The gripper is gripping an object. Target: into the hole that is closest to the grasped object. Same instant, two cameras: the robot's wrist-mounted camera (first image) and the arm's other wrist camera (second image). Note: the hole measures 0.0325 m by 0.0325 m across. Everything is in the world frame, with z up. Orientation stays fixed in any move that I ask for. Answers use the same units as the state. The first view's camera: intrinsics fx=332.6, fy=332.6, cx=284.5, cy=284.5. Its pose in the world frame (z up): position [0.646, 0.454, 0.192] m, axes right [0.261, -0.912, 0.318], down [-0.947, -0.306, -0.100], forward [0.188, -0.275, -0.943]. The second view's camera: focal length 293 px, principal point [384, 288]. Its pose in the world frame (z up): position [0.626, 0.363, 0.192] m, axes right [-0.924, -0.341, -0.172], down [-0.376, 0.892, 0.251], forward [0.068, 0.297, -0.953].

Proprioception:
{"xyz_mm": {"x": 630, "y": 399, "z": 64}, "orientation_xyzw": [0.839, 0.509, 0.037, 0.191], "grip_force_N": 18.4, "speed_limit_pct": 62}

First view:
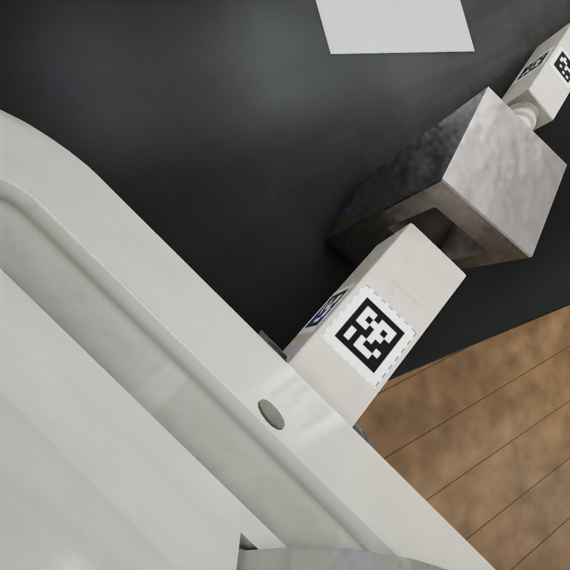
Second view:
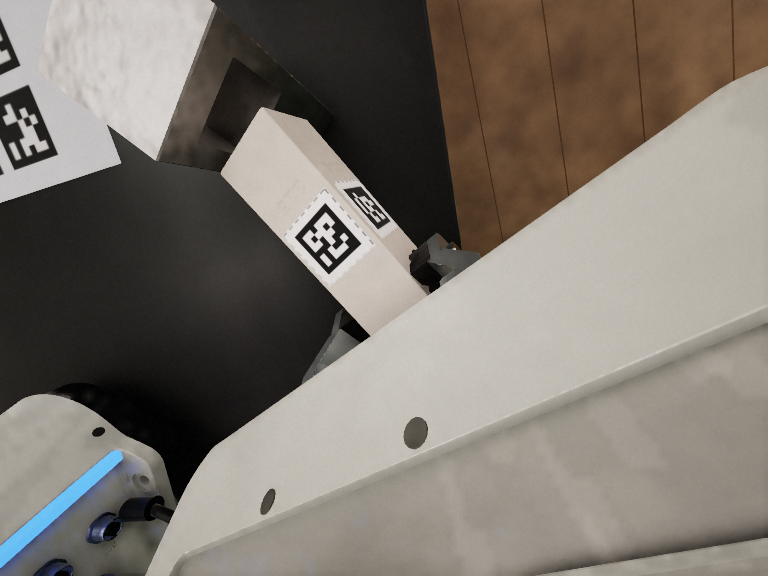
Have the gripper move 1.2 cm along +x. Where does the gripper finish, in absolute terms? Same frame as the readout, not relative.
{"x": 642, "y": 399, "z": 64}
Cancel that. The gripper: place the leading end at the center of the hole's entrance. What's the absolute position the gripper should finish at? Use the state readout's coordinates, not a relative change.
{"x": 643, "y": 392, "z": 63}
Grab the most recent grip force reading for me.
18.4 N
